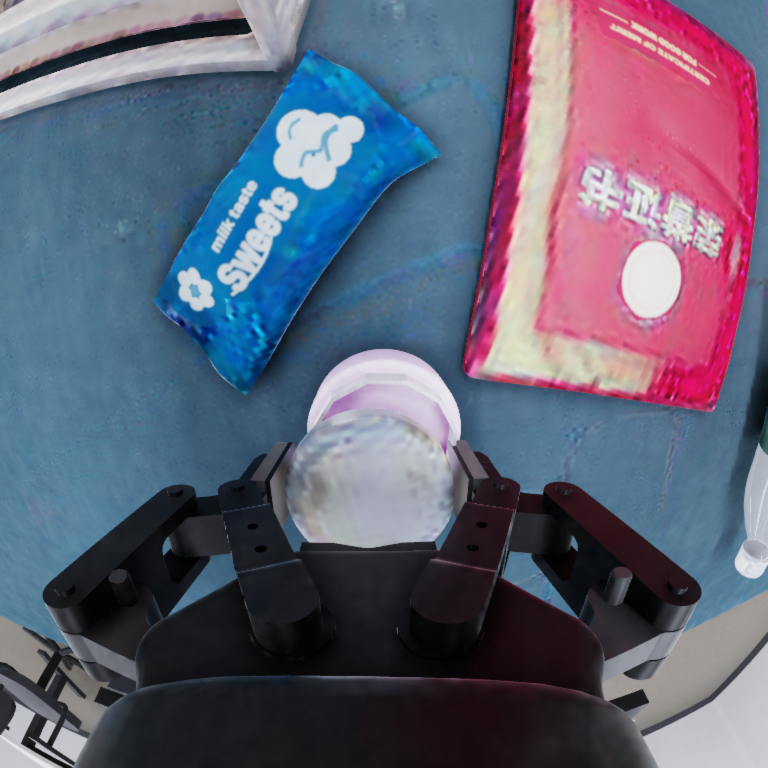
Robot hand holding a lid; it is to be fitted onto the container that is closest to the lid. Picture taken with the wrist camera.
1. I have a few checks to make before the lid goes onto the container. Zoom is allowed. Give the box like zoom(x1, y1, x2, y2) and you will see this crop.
zoom(220, 300, 490, 570)
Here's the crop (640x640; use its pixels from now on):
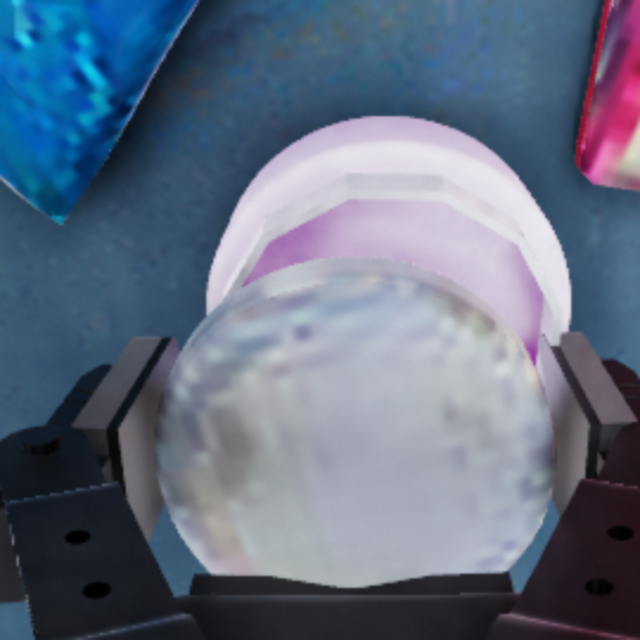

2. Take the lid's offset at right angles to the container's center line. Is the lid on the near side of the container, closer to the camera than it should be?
No

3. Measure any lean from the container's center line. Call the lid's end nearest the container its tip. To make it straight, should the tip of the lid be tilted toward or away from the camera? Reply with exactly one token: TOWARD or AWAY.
TOWARD

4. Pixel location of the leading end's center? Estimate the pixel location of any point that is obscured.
(355, 441)

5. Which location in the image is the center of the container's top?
(390, 352)

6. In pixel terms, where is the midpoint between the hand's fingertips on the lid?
(357, 394)

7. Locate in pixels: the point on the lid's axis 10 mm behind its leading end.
(355, 473)

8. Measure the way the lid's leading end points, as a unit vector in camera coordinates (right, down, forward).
[-0.03, -0.22, 0.97]

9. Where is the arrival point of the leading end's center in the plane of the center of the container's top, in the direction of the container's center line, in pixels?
(355, 422)
